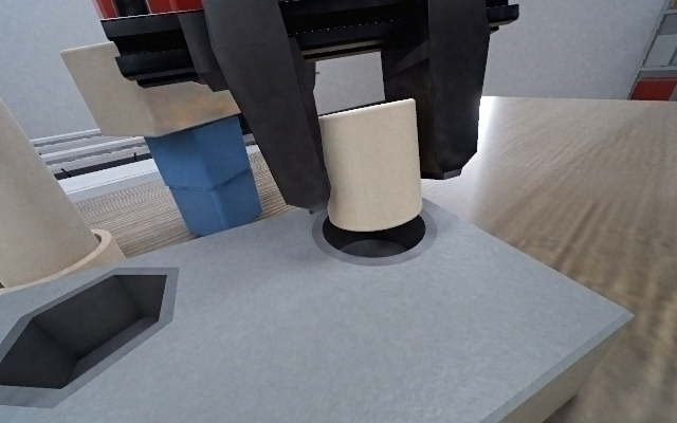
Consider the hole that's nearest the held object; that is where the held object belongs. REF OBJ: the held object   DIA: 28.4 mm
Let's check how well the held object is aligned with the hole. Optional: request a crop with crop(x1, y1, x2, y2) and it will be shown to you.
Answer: crop(250, 20, 520, 290)
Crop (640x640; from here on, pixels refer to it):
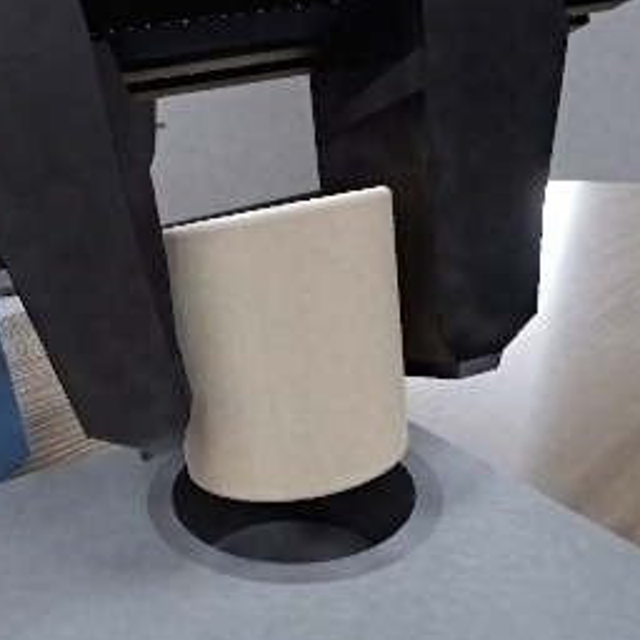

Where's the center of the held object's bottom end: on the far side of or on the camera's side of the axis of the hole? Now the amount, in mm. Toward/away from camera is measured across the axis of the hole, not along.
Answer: 0.5 mm to the far side
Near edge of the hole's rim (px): x=291, y=564
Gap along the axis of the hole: 4.7 mm

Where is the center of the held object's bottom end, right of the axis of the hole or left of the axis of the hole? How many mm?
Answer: 0.7 mm right

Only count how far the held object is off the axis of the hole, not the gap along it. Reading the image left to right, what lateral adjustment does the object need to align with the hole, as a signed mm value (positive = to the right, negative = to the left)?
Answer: -0.7 mm
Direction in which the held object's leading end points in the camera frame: [0.18, 0.91, 0.36]
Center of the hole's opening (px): x=290, y=484
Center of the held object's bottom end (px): x=295, y=452

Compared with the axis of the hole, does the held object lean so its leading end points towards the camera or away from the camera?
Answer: Towards

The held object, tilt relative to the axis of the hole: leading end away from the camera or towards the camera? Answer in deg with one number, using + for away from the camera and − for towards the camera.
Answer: -8
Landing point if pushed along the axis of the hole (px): x=295, y=482
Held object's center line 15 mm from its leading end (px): x=279, y=340

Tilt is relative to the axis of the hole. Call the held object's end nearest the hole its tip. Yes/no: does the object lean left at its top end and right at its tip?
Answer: yes

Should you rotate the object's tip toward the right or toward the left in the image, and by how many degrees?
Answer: Toward the left, 7°
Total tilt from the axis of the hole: 10°
